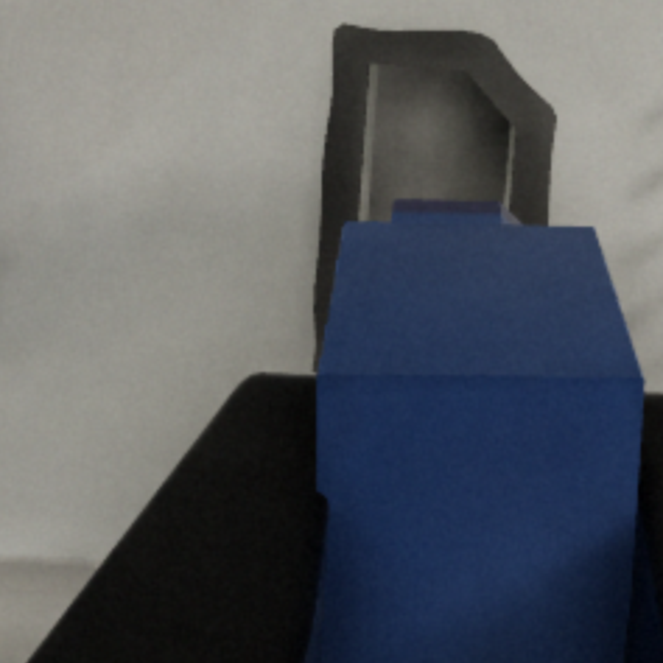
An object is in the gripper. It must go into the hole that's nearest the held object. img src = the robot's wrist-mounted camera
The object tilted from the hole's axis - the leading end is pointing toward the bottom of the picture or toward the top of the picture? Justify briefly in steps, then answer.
Leading end at [460, 342]
20 mm back along its center line: [469, 531]
If it were straight, that would be at [458, 449]
The difference has a component of 85.5 px toward the bottom of the picture
At about 22.88 px/mm, that's 85.5 / 22.88 = 3.7 mm
Its back end leans asin(3.7 / 20) = 11° that way, so its leading end points toward the top of the picture
Answer: up
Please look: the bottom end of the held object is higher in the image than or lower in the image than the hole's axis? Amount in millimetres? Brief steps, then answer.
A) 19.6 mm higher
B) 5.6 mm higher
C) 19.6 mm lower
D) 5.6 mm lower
Leading end at [460, 342], hole at [434, 208]
Gap along the axis ≈ 14.5 mm
Pushed straight in, it lands at [461, 292]
Its miss has a component of 84.3 px toward the bottom of the picture
Scale that way ≈ 14.94 px/mm
Offset = 84.3 / 14.94 = 5.6 mm
Answer: D
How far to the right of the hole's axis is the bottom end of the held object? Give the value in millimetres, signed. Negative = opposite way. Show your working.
Leading end at [460, 342], hole at [434, 208]
Gap along the axis ≈ 14.5 mm
Pushed straight in, it lands at [461, 292]
Its miss has a component of 26.8 px to the right
Scale that way ≈ 15.14 px/mm
Offset = 26.8 / 15.14 = 1.8 mm
Answer: 1.8
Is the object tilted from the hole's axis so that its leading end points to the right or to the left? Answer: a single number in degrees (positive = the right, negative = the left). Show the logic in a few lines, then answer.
Leading end at [460, 342]
20 mm back along its center line: [469, 531]
If it were straight, that would be at [458, 449]
The difference has a component of 10.6 px to the right
At about 23.56 px/mm, that's 10.6 / 23.56 = 0.4 mm
Its back end leans asin(0.4 / 20) = 1° that way, so its leading end points to the left
Answer: -1
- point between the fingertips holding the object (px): [449, 463]
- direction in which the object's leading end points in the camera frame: [-0.08, -0.28, 0.96]
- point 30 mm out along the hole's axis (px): [418, 297]
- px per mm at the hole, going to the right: 15.2
